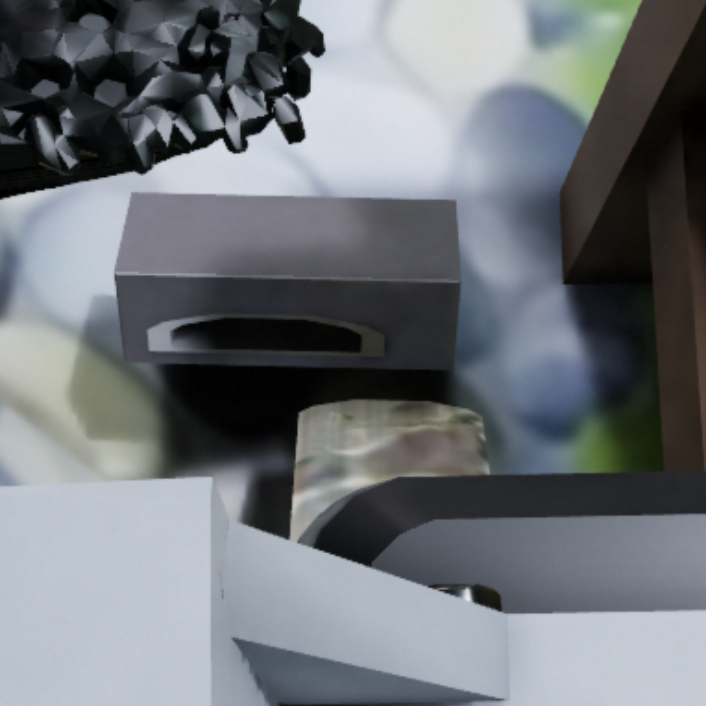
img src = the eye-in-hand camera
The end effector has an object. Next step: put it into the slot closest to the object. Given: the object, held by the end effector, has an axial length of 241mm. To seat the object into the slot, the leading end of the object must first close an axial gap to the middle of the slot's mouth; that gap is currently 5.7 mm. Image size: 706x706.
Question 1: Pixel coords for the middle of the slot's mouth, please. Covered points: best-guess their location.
(266, 334)
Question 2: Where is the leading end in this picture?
(390, 415)
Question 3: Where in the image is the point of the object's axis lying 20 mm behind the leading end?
(391, 452)
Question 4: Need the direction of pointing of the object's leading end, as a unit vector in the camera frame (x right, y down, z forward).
[0.01, -0.60, 0.80]
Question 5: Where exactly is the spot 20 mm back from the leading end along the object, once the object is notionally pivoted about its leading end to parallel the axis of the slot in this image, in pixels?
(390, 466)
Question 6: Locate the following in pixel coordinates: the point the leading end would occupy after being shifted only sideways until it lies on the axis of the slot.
(264, 348)
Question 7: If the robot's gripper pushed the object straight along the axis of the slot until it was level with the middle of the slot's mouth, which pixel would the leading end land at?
(390, 402)
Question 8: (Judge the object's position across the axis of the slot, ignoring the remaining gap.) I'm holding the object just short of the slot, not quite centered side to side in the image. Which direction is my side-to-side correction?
Leftward.
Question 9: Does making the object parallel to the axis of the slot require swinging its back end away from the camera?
yes
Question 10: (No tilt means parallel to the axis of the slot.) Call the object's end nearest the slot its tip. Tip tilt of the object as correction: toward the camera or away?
As correction, the tip should be tilted 11° toward the camera.
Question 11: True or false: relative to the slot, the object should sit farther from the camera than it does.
False
